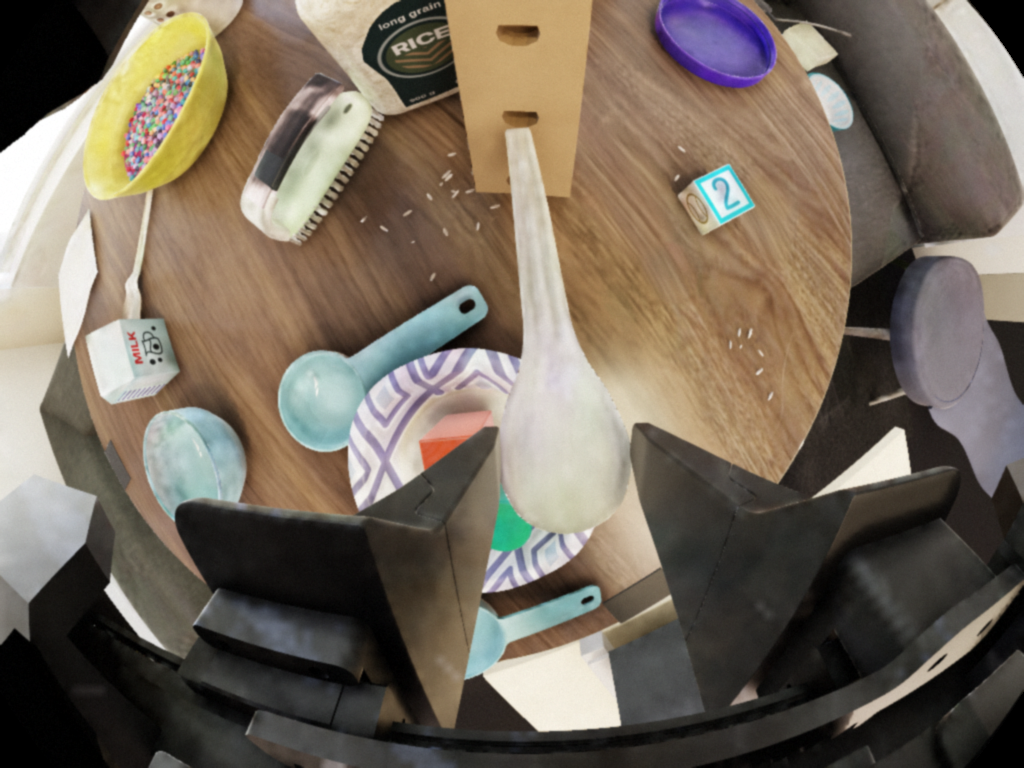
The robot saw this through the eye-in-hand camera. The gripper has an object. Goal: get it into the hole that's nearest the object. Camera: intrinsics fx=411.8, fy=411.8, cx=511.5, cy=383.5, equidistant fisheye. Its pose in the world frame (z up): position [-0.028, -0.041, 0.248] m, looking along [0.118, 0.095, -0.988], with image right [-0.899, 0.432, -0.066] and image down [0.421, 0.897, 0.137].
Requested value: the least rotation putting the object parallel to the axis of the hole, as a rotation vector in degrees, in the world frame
[3, 4, -10]
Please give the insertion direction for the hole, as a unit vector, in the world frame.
[-0.46, -0.80, -0.39]
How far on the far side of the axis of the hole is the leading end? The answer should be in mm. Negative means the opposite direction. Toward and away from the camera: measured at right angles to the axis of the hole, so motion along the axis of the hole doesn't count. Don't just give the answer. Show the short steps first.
Leading end at [517, 131], hole at [520, 119]
Gap along the axis ≈ 7.9 mm
Pushed straight in, it lands at [519, 119]
Its miss has a component of 0.4 px further from the camera
Scale that way ≈ 1.77 px/mm
Offset = 0.4 / 1.77 = 0.2 mm
So: 0.2
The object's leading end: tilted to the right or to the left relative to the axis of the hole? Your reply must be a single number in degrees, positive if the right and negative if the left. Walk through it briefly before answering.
Leading end at [517, 131]
50 mm back along its center line: [533, 225]
If it were straight, that would be at [504, 225]
The difference has a component of 29.3 px to the right
At about 2.98 px/mm, that's 29.3 / 2.98 = 9.8 mm
Its back end leans asin(9.8 / 50) = 11° that way, so its leading end points to the left
So: -11
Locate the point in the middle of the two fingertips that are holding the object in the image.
[558, 443]
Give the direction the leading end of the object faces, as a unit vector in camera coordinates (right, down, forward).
[-0.10, -0.96, 0.25]
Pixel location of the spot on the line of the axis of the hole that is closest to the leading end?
[518, 130]
